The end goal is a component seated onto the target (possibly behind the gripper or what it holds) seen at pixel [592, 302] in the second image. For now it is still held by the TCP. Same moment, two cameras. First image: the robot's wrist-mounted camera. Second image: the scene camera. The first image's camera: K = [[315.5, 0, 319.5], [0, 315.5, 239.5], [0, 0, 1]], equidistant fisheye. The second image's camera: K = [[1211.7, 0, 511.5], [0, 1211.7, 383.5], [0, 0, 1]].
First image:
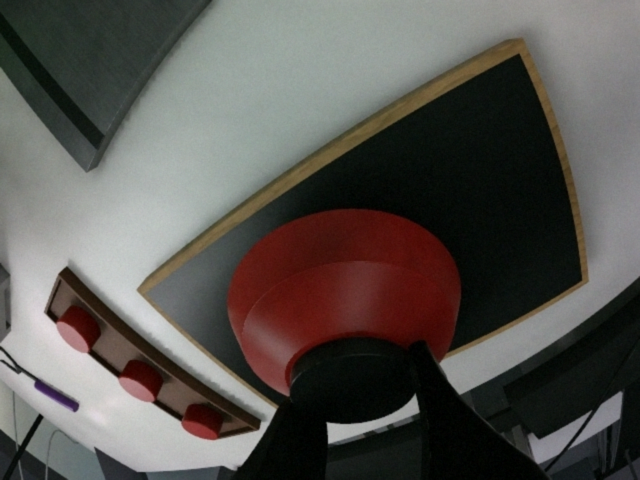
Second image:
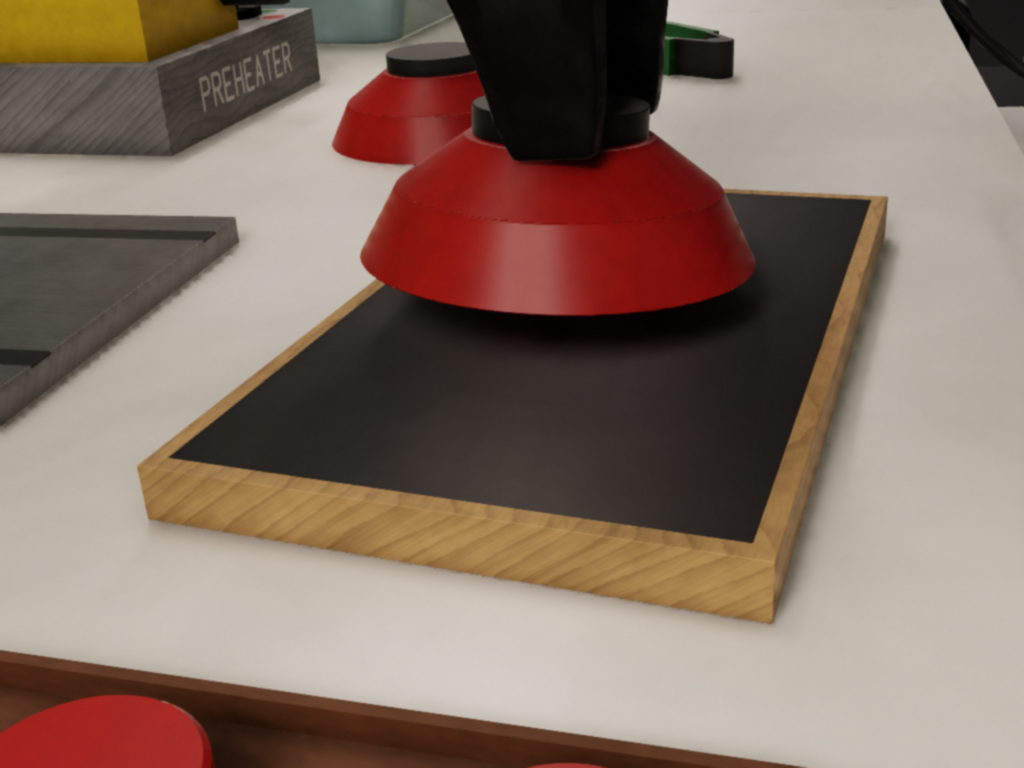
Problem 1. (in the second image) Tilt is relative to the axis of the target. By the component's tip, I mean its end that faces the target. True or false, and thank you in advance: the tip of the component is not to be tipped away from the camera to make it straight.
False
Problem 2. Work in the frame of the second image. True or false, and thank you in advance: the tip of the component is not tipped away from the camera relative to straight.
True
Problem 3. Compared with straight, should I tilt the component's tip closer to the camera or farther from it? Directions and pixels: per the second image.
Farther from the camera.
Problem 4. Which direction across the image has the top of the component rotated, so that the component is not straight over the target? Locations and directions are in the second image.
Right
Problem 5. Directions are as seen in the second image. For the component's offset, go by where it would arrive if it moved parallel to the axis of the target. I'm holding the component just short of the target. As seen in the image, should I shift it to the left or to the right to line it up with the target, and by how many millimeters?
To the right, 9 mm
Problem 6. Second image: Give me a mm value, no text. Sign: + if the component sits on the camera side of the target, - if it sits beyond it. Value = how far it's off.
6
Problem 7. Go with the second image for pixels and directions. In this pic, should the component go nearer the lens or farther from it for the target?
Farther
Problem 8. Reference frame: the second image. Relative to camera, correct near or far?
Far
